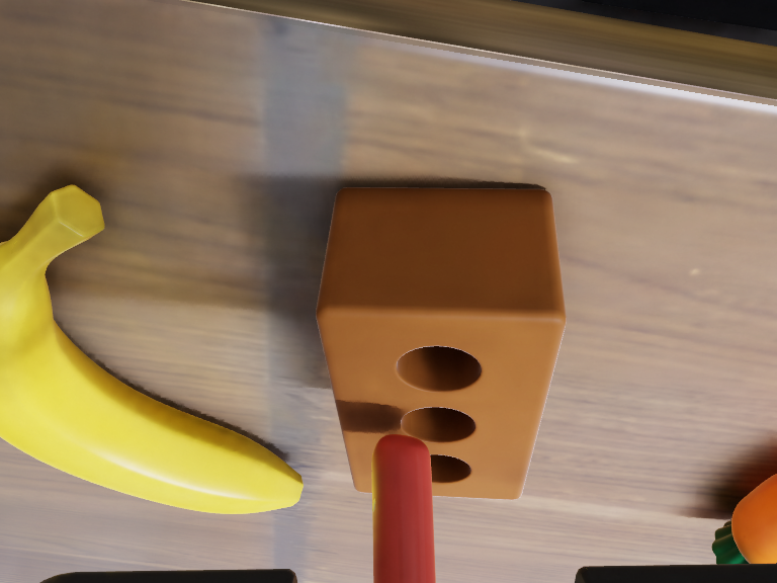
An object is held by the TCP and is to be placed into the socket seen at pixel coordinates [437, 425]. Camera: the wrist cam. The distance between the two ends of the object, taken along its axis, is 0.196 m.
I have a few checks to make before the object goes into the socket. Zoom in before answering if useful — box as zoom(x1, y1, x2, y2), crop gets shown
zoom(260, 333, 510, 583)
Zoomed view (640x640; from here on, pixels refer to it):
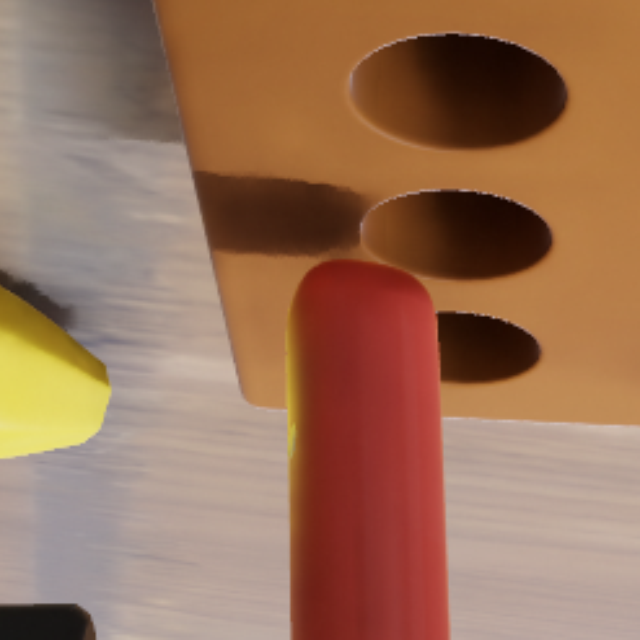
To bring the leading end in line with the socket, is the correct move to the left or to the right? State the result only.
right
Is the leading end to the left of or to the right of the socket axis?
left
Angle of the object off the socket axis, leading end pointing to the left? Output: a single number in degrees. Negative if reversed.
0
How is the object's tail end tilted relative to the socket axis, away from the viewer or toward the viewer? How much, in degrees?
toward, 1°
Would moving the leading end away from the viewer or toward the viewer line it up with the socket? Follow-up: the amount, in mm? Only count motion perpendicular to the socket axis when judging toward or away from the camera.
away, 2.6 mm
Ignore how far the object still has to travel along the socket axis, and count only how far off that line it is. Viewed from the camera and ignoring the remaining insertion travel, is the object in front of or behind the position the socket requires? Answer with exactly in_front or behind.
in_front
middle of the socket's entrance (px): (455, 237)
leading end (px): (360, 273)
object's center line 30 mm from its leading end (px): (343, 572)
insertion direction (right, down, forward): [0.07, -0.77, 0.63]
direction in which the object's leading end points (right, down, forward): [0.06, -0.77, 0.64]
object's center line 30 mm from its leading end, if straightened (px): (340, 574)
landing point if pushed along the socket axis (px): (363, 220)
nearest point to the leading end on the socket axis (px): (453, 290)
